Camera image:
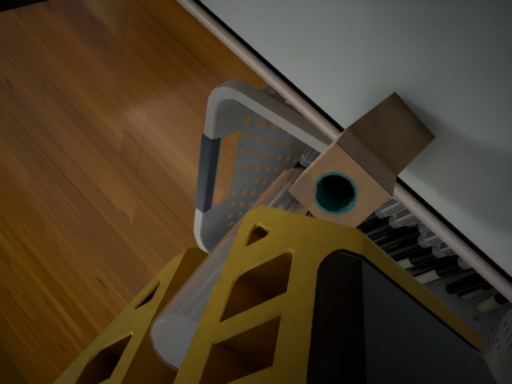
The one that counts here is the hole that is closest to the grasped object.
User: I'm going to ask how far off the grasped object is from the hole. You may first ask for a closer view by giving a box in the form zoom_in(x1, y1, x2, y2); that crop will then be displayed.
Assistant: zoom_in(220, 90, 380, 250)
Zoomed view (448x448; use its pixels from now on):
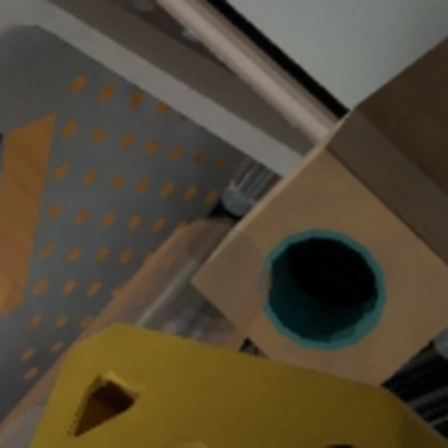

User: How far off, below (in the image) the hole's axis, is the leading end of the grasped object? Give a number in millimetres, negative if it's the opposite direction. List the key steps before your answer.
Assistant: Leading end at [218, 268], hole at [321, 290]
Gap along the axis ≈ 18.0 mm
Pushed straight in, it lands at [257, 217]
Its miss has a component of 66.0 px up in the image
Scale that way ≈ 8.43 px/mm
Offset = 66.0 / 8.43 = 7.8 mm
Final answer: -7.8
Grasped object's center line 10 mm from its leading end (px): [193, 302]
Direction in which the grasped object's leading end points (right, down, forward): [0.32, -0.33, 0.89]
